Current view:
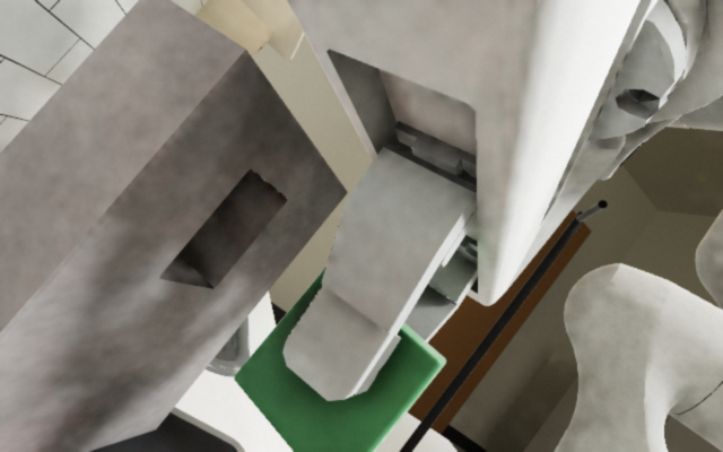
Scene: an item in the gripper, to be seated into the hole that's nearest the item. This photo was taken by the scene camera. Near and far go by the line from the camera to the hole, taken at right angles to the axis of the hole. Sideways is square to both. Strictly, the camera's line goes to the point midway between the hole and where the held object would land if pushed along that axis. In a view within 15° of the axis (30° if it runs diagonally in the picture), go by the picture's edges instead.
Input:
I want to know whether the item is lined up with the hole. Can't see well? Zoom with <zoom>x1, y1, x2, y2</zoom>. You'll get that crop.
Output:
<zoom>80, 40, 490, 450</zoom>
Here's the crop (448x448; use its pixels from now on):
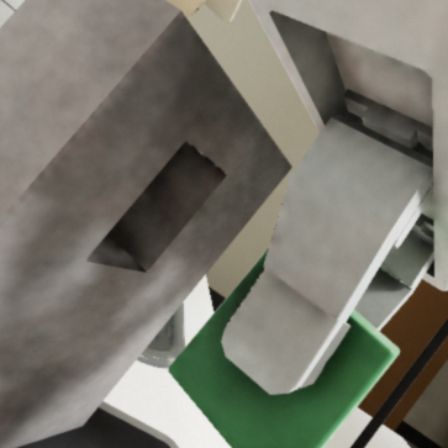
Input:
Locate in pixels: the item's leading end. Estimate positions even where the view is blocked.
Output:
(240, 309)
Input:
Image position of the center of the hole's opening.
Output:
(164, 212)
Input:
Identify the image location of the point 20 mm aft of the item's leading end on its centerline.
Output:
(294, 364)
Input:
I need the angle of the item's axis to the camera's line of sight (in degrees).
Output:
70
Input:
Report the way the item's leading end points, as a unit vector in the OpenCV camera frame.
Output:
[-0.72, -0.57, 0.38]
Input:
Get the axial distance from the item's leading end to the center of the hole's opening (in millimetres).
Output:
33.2
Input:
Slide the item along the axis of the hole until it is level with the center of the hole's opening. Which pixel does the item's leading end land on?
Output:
(158, 233)
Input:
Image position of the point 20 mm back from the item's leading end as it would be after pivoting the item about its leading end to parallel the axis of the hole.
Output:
(297, 362)
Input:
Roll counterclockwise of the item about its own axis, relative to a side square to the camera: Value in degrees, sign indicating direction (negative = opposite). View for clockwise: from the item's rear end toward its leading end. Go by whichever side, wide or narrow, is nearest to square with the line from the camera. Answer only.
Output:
13
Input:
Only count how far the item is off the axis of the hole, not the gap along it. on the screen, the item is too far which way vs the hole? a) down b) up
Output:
a
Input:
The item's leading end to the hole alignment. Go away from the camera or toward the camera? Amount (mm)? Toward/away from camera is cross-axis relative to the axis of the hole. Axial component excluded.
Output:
5.9 mm toward
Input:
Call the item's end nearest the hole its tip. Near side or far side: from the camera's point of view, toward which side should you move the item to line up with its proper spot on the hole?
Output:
Near side
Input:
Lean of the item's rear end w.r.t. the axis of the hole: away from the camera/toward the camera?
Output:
Toward
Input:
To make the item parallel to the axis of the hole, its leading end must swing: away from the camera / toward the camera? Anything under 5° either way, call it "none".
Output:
none
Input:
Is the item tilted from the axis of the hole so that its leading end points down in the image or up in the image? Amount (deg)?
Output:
2° up
